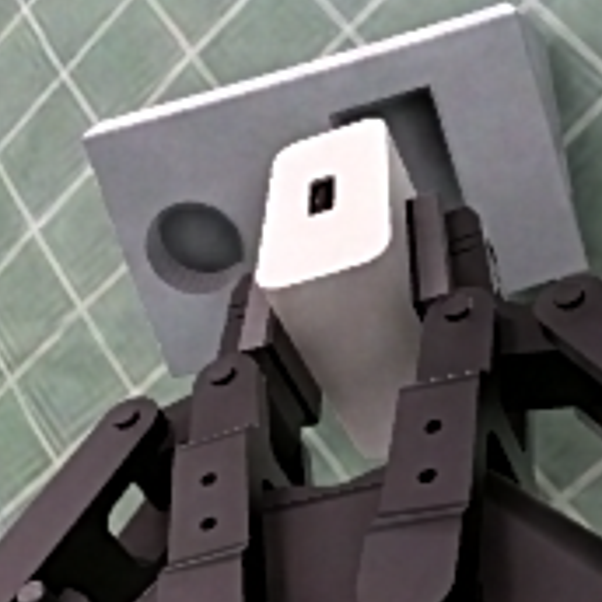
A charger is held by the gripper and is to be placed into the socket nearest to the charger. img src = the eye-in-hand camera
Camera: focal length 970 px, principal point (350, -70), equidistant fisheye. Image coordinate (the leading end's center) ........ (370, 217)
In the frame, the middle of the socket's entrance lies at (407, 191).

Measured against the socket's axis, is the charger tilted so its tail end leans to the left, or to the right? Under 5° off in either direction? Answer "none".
none

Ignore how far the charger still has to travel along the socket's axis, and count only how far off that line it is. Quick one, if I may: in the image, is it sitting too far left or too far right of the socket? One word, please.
left

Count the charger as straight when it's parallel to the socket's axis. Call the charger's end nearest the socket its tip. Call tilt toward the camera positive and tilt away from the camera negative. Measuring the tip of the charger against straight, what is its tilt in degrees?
+17°

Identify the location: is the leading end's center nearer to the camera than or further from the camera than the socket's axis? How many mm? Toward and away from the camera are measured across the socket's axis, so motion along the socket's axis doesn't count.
1.2 mm nearer

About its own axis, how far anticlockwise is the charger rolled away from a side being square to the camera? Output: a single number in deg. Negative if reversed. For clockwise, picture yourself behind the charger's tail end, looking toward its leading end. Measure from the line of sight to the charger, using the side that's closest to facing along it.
20

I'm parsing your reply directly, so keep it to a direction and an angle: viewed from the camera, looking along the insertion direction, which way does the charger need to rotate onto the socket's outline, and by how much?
clockwise 4°

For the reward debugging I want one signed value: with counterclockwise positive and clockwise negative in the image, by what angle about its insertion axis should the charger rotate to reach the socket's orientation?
-4°

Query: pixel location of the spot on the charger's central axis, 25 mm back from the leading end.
(371, 286)

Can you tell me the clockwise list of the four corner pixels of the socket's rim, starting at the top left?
(328, 114), (429, 84), (483, 264), (385, 292)

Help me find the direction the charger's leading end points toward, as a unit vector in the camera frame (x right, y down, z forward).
[0.01, -0.31, 0.95]

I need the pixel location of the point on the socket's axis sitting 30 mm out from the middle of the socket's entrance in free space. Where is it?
(410, 230)

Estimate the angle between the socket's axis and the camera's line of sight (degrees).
17

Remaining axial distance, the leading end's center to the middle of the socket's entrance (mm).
Hard to tell from this far: roughly 5 to 30 mm. A closer look would settle it.

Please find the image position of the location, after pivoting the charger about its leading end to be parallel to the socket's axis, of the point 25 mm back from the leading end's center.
(368, 256)

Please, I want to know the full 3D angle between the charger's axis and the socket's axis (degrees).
17
